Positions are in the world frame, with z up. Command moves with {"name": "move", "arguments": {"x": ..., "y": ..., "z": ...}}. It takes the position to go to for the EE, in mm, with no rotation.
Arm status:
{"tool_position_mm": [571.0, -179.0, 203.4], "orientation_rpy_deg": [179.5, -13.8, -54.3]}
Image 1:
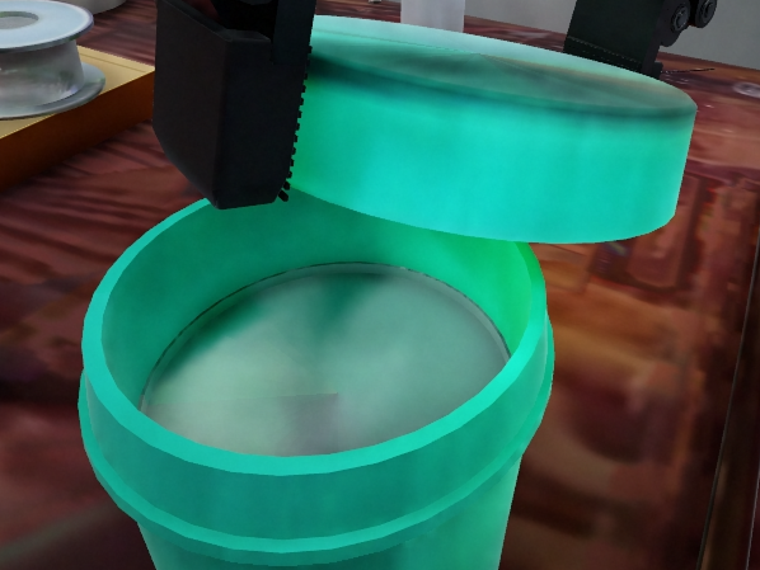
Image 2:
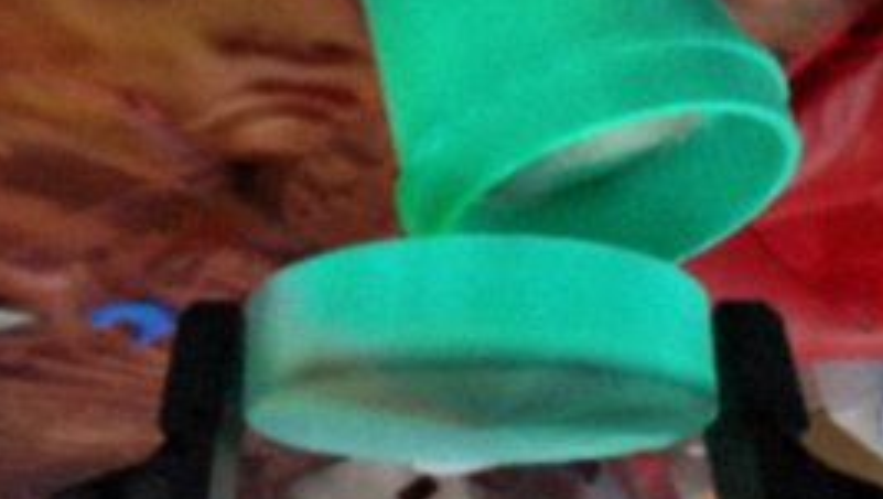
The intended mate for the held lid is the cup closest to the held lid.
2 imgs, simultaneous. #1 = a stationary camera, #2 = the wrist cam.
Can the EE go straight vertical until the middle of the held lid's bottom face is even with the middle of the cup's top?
{"name": "move", "arguments": {"x": 571.0, "y": -179.0, "z": 192.9}}

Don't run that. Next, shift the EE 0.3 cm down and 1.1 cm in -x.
{"name": "move", "arguments": {"x": 560.0, "y": -179.0, "z": 200.4}}
